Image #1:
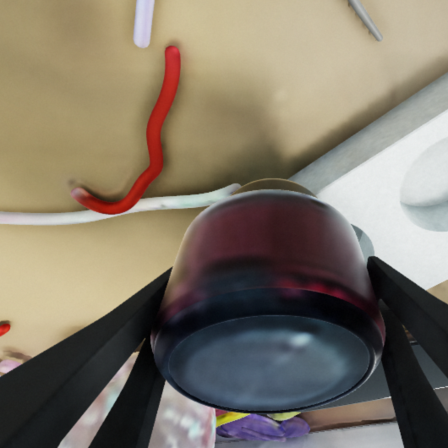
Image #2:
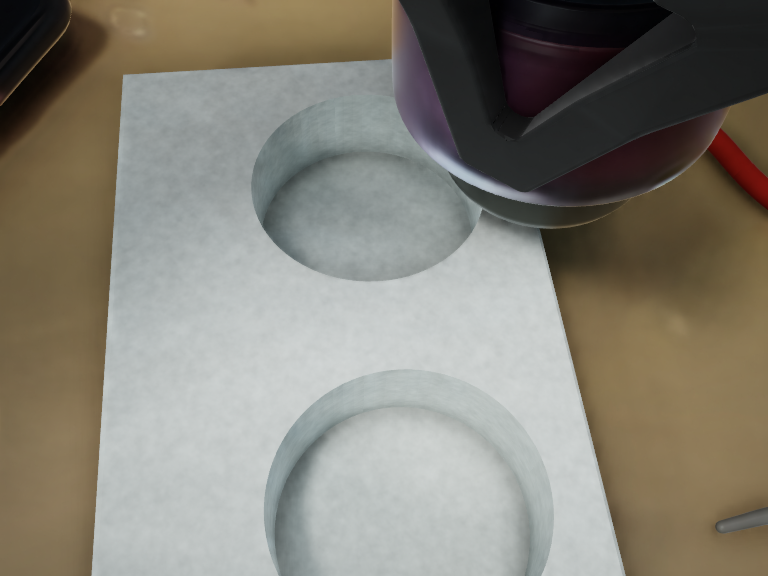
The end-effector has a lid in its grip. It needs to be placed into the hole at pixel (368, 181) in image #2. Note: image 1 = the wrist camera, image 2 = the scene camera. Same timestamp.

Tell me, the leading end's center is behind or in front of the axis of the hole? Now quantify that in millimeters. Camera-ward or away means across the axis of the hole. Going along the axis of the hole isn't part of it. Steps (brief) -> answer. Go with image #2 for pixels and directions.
Image #2: leading end at [542, 153], hole at [368, 181]
Image #1: leading end at [273, 217], hole at [324, 260]
Let g be the gap along the axis, d the offset away from image #2's camera, and s the offset to the right in image #2
s ≈ 39.3 mm
In image #2 it looks 7.8 mm out along the axis: 0.59 g + 0.79 d - 0.14 s = 7.8
In image #1 it looks -18.8 mm across the axis (right is positive): -0.99 d - 0.12 s = -18.8
Solving: g = 3.5 mm, d = 14.2 mm
Answer: Behind, 14.2 mm
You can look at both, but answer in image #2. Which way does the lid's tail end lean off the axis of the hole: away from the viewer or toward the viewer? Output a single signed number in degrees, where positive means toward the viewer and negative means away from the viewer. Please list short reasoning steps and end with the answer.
If it were straight, the lid would be seen about 41° from end-on
It's seen about 42° from end-on
Its tail end leans 42 - 41 = 1° away from the viewer, so its leading end points toward the viewer
Answer: -1
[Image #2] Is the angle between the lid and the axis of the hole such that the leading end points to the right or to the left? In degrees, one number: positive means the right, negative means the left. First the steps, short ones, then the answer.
Leading end at [542, 153]
30 mm back along its center line: [563, 56]
If it were straight, that would be at [573, 61]
The difference has a component of 10.5 px to the left
At about 4.93 px/mm, that's 10.5 / 4.93 = 2.1 mm
Its tail end leans asin(2.1 / 30) = 4° that way, so its leading end points to the right
Answer: 4
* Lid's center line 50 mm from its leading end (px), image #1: [273, 320]
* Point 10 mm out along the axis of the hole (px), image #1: [327, 275]
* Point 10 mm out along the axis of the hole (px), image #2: [369, 154]
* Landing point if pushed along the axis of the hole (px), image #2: [539, 163]
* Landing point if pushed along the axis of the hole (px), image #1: [273, 212]
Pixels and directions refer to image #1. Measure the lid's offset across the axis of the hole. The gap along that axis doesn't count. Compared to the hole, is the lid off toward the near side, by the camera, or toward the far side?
Toward the near side, 35.4 mm.
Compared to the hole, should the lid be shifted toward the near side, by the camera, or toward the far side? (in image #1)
Toward the far side, 35.4 mm.
